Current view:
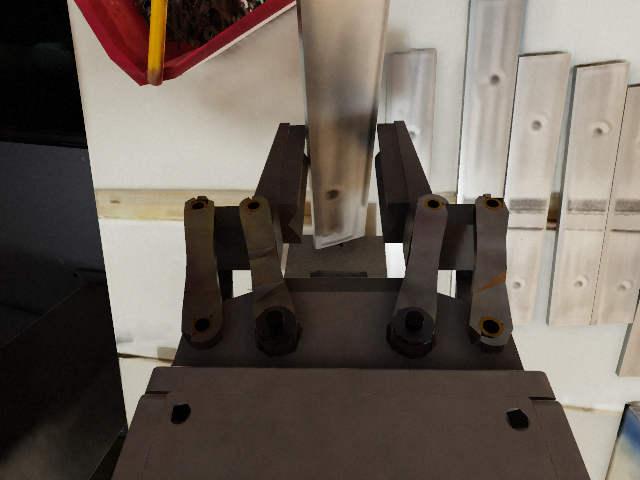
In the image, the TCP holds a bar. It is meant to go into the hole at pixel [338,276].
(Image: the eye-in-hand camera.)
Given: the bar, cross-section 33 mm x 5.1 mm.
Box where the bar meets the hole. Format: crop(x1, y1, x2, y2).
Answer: crop(170, 70, 490, 390)
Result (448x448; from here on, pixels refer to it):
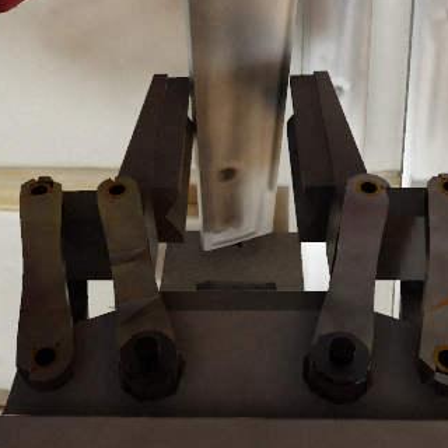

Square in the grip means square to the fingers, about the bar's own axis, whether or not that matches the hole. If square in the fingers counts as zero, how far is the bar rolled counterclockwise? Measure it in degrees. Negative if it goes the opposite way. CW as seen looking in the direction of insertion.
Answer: 20

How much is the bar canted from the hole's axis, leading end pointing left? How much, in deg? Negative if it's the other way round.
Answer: 1

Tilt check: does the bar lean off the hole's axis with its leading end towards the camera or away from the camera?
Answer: Away

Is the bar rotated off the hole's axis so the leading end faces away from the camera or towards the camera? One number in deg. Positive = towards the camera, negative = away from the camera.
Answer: -9

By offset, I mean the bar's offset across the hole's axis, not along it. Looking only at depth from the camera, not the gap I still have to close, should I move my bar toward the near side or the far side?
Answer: Toward the near side.

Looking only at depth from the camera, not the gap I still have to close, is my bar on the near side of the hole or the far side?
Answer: It's on the far side.

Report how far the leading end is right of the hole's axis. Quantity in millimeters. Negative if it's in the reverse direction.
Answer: 0.5

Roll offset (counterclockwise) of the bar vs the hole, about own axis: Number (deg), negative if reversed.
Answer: 21

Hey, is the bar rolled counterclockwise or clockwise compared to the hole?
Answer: Counterclockwise

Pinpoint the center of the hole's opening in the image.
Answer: (236, 288)

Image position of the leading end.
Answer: (237, 237)

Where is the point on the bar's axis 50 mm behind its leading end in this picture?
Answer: (238, 162)

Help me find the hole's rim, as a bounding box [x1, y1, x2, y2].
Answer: [195, 280, 276, 296]

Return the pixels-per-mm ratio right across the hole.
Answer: 2.2

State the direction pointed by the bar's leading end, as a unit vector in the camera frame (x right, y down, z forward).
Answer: [0.03, 0.58, 0.82]

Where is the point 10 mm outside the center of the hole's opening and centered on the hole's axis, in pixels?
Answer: (236, 274)

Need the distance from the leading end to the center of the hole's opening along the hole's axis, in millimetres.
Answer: 13.2 mm

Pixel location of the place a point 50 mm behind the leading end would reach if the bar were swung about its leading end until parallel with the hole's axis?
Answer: (236, 148)

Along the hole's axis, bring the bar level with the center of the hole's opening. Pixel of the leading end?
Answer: (237, 257)
